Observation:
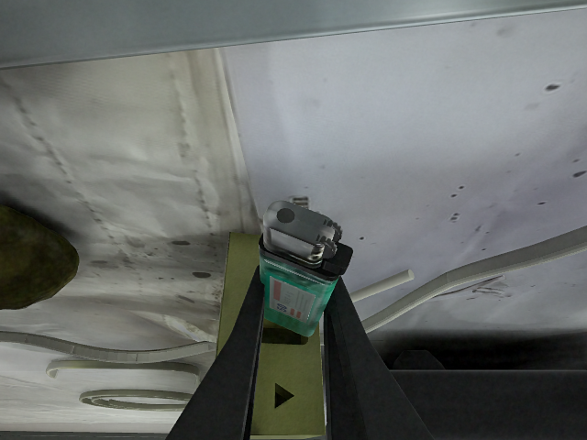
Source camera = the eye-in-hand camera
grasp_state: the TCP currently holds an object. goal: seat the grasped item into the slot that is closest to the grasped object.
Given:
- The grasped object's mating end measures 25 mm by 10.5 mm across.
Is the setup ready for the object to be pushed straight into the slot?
No. Swing the object's back end 9 deg to the right and 2 deg toward the top of the picture, pivoting on its leading end. Roll it 23 deg anticlockwise, as seen from its back end. Move the object 2 mm toward the bottom of the picture. Then push it straight in.
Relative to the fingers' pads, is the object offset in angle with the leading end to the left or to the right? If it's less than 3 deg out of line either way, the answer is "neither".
neither
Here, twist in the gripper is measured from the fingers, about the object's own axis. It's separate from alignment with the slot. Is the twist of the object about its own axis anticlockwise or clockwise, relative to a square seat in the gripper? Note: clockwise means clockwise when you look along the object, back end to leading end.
Clockwise
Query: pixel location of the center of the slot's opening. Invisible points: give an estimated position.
(281, 331)
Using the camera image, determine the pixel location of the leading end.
(289, 317)
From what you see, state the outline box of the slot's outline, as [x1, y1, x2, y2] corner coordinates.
[254, 318, 308, 344]
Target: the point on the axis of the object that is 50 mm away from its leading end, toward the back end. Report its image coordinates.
(298, 271)
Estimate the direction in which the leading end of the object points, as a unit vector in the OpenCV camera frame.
[-0.07, 0.54, 0.84]
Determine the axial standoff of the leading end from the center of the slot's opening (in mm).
15 mm
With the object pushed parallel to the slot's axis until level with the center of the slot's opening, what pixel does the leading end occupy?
(282, 327)
